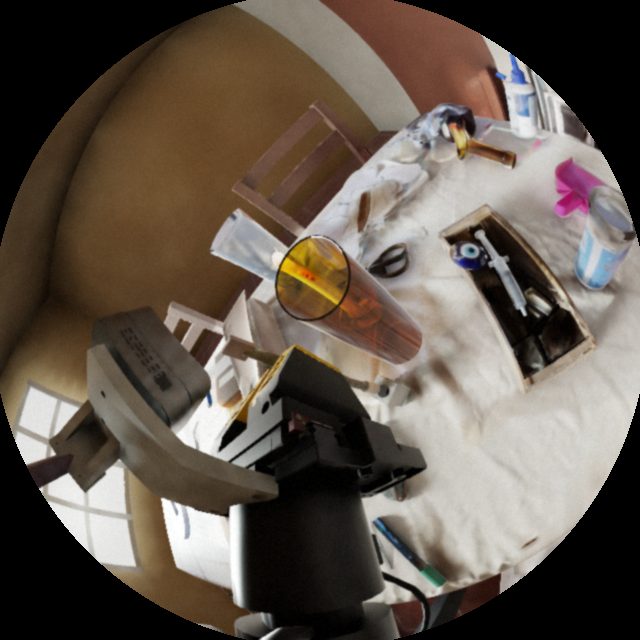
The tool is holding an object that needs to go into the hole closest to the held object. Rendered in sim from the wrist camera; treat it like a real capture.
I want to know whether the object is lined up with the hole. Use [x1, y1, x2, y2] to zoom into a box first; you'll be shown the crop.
[320, 330, 420, 430]
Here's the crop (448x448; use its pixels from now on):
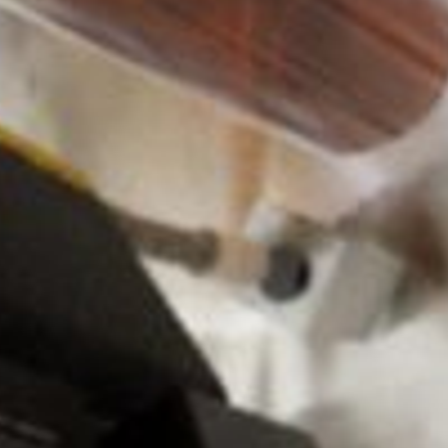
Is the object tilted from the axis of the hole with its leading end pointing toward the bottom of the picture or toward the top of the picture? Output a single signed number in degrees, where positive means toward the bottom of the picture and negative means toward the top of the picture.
0
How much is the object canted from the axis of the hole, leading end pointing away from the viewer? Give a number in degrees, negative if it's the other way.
-2
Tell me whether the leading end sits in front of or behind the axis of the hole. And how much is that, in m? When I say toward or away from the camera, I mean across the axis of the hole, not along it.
behind, 0.0085 m
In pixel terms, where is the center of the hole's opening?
[283, 273]
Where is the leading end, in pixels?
[254, 265]
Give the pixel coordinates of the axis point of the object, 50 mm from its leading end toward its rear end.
[139, 236]
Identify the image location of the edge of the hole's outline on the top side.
[291, 243]
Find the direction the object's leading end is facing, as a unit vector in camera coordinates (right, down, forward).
[0.68, 0.36, 0.64]
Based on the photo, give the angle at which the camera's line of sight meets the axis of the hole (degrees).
27 deg
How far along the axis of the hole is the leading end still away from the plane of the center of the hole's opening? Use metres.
Hard to tell at this size: probably 0.0000 to 0.0140 m. A closer look would help.
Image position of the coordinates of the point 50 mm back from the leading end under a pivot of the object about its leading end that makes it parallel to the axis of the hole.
[145, 239]
